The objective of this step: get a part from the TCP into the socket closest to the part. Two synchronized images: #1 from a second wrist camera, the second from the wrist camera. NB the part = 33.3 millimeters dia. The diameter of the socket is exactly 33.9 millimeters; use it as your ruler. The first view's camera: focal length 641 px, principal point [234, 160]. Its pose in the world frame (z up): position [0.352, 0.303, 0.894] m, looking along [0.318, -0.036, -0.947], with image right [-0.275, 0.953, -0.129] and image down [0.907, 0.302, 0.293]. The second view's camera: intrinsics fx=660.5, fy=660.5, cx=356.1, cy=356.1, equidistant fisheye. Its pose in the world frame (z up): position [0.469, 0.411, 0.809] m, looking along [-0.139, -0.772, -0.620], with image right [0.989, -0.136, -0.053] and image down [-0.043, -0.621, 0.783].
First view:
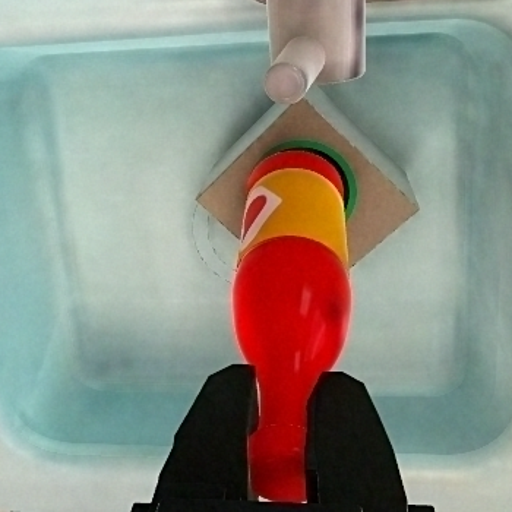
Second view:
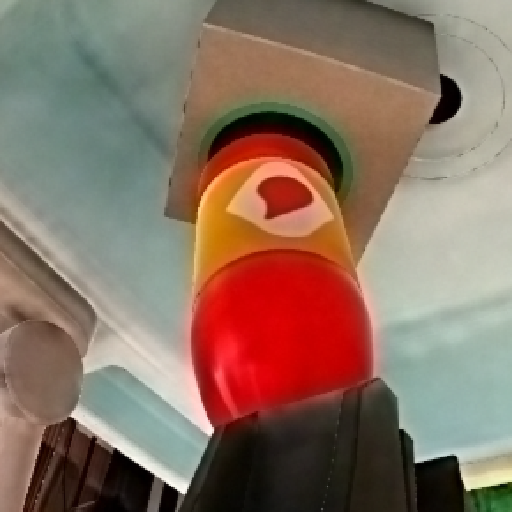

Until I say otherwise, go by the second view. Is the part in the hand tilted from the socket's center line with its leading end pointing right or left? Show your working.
Leading end at [265, 191]
50 mm back along its center line: [279, 325]
If it were straight, that would be at [227, 350]
The difference has a component of 44.6 px right
At about 5.24 px/mm, that's 44.6 / 5.24 = 8.5 mm
Its rear end leans asin(8.5 / 50) = 10° that way, so its leading end points left
=> Left
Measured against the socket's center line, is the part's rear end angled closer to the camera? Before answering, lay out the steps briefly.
Leading end at [265, 191]
50 mm back along its center line: [279, 325]
If it were straight, that would be at [227, 350]
The difference has a component of 29.3 px closer to the camera
At about 3.3 px/mm, that's 29.3 / 3.3 = 8.9 mm
Its rear end leans asin(8.9 / 50) = 10° that way, so its leading end points farther from the camera
=> Yes
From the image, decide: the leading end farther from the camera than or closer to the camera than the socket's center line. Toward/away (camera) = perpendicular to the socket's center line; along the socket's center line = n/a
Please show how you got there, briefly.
The second view: leading end at [265, 191], socket at [274, 170]
The first view: leading end at [295, 189], socket at [301, 192]
Let g be the gap along the axis, d the offset away from the second view's camera, and s the offset to the right in the second view
s ≈ -0.8 mm
In the second view it looks 5.7 mm out along the axis: 0.6 g + 0.8 d = 5.7
In the first view it looks -1.0 mm out along the axis: 0.34 g - 0.57 d + 0.75 s = -1.0
Solving: g = 4.8 mm, d = 3.5 mm
=> Farther
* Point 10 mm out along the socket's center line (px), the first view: [300, 202]
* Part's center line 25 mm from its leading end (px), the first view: [293, 233]
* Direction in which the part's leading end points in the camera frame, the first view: [0.10, -0.52, 0.85]
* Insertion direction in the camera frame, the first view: [0.13, -0.29, 0.95]
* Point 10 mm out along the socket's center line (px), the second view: [268, 194]
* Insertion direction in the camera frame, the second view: [0.05, -0.78, 0.62]
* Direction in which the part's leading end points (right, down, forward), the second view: [-0.16, -0.69, 0.70]
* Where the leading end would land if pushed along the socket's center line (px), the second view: [268, 180]
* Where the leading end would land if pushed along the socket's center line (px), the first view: [295, 184]
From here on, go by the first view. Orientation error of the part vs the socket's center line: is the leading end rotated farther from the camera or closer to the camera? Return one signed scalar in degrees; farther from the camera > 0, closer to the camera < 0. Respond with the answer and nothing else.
-14
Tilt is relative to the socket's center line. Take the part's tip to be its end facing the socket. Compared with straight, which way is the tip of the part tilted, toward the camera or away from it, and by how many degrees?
Toward the camera, 14°
